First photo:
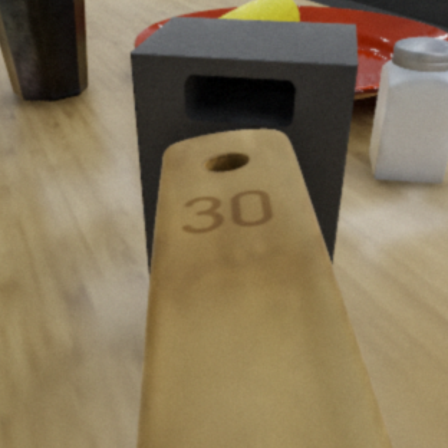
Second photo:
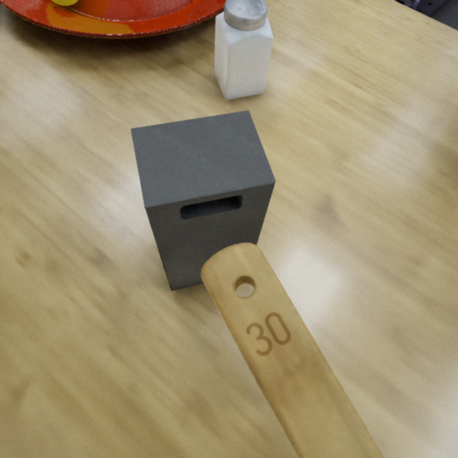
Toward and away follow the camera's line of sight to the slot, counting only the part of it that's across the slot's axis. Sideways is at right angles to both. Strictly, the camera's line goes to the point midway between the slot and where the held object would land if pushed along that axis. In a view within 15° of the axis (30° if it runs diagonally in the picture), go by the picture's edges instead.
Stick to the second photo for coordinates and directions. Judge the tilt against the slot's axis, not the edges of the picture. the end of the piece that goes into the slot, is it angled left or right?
left
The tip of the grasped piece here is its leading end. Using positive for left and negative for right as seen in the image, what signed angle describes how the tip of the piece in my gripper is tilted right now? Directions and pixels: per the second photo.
13°
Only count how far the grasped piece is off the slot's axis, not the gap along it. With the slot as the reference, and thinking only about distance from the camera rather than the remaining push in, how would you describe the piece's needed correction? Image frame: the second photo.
Closer to the camera
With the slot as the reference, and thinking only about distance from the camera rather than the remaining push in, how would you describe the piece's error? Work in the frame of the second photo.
Further from the camera than the target
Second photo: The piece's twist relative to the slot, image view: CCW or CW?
CCW
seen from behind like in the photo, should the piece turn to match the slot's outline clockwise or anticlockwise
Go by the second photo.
clockwise
